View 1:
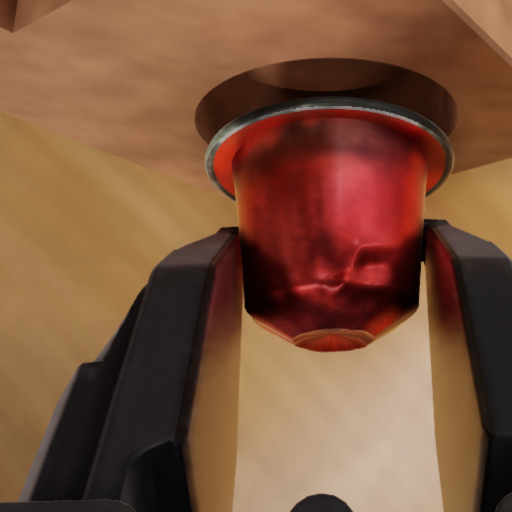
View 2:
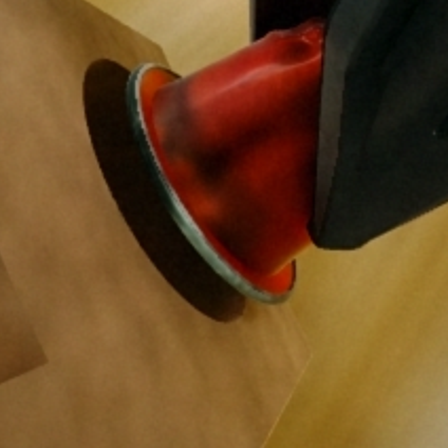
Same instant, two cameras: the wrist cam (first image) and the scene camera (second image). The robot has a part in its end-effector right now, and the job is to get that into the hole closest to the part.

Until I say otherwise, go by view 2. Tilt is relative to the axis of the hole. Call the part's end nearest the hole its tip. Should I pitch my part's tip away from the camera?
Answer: No.
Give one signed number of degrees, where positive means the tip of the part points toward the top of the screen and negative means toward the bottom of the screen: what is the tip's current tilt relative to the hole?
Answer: -4
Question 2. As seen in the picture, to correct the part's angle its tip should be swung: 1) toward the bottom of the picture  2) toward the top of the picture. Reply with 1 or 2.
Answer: 2
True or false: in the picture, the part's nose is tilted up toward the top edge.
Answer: False
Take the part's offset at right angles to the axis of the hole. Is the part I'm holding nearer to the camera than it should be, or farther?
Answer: It's farther than it should be.
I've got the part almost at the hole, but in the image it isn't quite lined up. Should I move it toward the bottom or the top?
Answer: top
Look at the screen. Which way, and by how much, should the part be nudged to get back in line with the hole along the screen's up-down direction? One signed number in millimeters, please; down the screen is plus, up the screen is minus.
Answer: -2.2 mm
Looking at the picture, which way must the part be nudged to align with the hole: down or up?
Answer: Up
